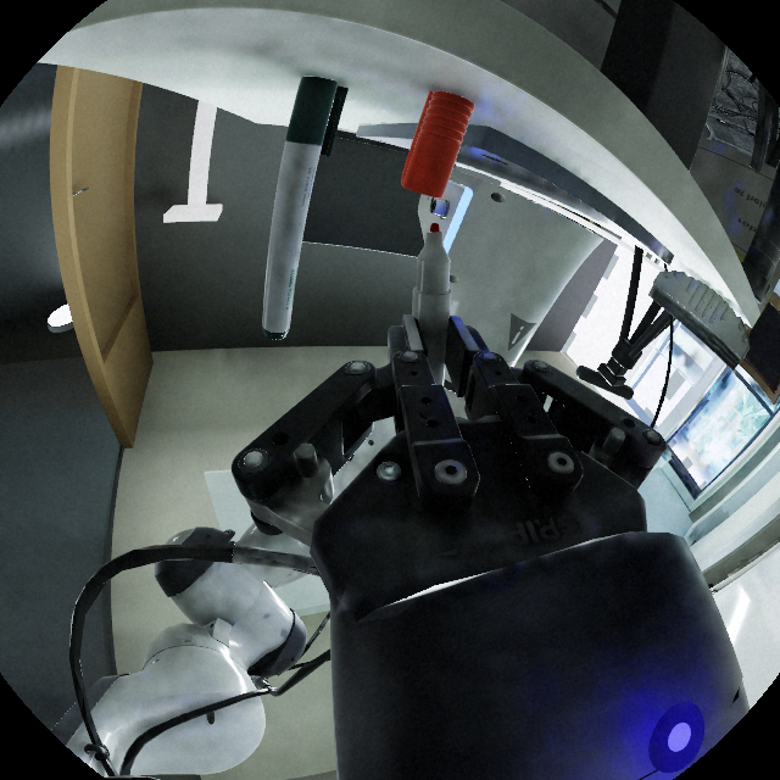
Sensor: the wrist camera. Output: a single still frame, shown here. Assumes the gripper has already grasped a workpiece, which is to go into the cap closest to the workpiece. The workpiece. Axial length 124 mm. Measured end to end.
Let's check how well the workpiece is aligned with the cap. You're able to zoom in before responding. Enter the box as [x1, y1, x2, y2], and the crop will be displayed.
[360, 150, 500, 290]
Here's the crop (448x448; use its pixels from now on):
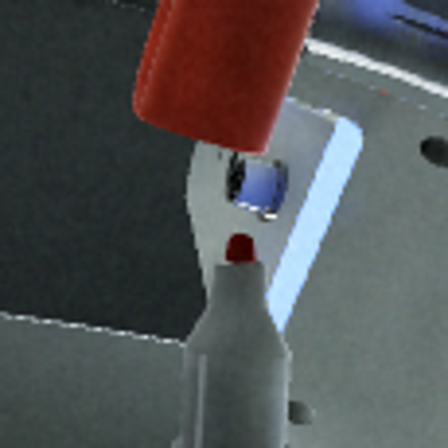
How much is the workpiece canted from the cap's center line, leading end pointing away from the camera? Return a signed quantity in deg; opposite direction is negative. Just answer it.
6
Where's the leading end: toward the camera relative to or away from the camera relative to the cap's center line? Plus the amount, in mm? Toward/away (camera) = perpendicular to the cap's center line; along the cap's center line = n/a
Hard to tell from this view: probably between 3 mm toward and 20 mm away. A closer look or another angle would help.
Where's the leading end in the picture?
(241, 233)
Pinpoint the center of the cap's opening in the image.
(200, 134)
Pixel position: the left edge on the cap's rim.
(143, 118)
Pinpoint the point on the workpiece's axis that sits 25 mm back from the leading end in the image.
(234, 412)
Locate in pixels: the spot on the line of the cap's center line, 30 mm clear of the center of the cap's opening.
(136, 345)
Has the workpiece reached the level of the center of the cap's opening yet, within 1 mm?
No
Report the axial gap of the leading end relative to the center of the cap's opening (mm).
12 mm
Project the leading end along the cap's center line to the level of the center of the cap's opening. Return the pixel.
(267, 152)
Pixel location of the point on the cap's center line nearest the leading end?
(174, 218)
